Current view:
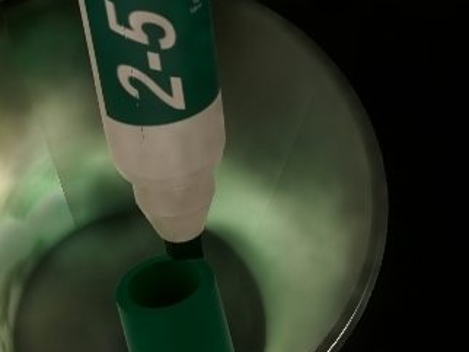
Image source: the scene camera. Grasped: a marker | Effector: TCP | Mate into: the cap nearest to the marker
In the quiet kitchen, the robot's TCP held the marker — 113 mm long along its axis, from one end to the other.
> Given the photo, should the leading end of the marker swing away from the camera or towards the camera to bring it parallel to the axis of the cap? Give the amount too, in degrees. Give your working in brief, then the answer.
If it were straight, the marker would be seen about 55° from end-on
It's seen about 50° from end-on
Its back end leans 55 - 50 = 5° towards the camera, so its leading end points away from the camera
=> Towards, 5 degrees
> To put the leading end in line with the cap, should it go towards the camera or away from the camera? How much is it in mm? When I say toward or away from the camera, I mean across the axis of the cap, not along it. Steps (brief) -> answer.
Leading end at (189, 258), cap at (164, 283)
Gap along the axis ≈ 5.6 mm
Pushed straight in, it lands at (197, 286)
Its miss has a component of 12.3 px towards the camera
Scale that way ≈ 3.74 px/mm
Offset = 12.3 / 3.74 = 3.3 mm
=> Away, 3.3 mm
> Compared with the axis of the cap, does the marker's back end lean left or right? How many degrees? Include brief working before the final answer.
Leading end at (189, 258)
30 mm back along its center line: (164, 95)
If it were straight, that would be at (144, 89)
The difference has a component of 17.1 px right
At about 7.15 px/mm, that's 17.1 / 7.15 = 2.4 mm
Its back end leans asin(2.4 / 30) = 5° that way, so its leading end points left
=> Right, 5 degrees
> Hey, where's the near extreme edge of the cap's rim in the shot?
(170, 306)
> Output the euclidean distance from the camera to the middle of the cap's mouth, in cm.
16.8 cm
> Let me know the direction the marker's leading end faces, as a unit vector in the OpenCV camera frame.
[0.13, 0.81, 0.57]
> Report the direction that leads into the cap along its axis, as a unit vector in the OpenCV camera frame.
[0.22, 0.84, 0.49]
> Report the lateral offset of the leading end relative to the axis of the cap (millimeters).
5.9 mm
